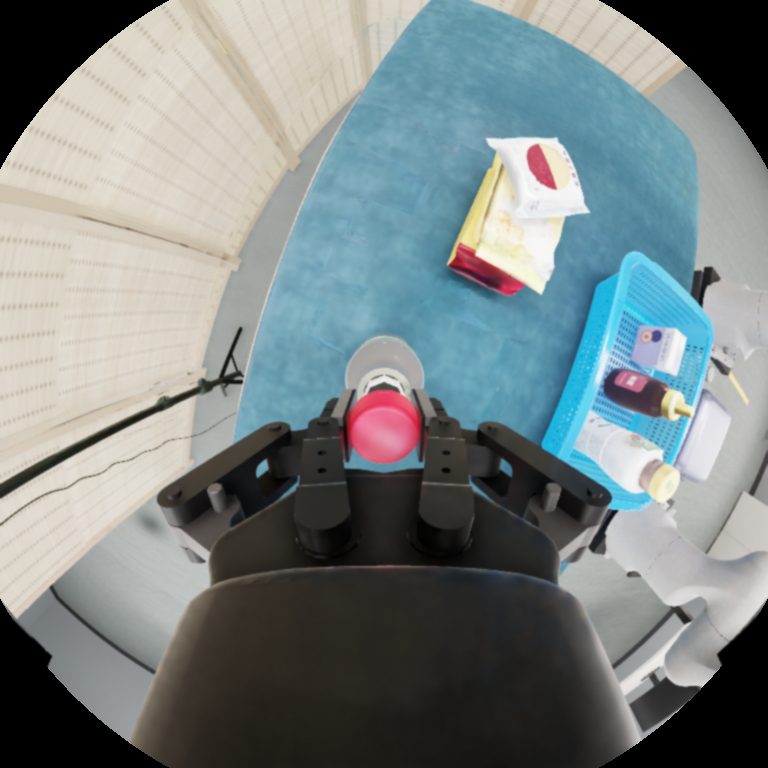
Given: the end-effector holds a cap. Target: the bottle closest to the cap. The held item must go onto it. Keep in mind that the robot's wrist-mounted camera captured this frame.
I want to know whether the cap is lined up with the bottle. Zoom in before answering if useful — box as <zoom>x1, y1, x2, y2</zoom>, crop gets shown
<zoom>320, 350, 450, 480</zoom>
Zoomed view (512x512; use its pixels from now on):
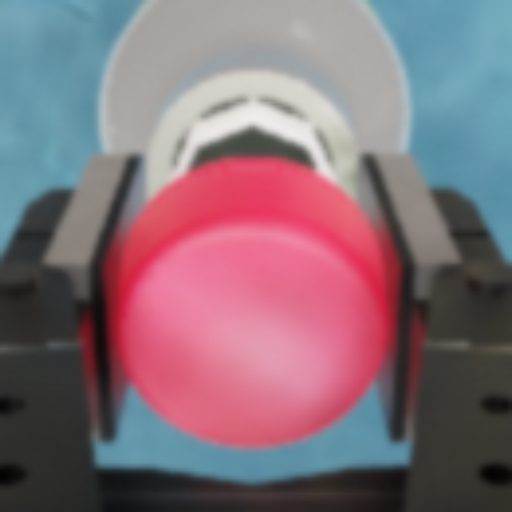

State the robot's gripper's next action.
Tilt the cap's tail end 8 degrees toward the camera, pivoting on its leading end. Then slide it straight on.
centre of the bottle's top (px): [252, 201]
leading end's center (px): [251, 277]
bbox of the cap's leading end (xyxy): [122, 155, 381, 387]
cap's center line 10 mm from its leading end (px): [252, 317]
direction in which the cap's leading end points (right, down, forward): [0.00, -0.34, 0.94]
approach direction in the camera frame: [0.01, -0.21, 0.98]
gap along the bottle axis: 31.9 mm
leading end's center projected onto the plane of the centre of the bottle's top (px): [253, 205]
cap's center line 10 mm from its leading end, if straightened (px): [251, 306]
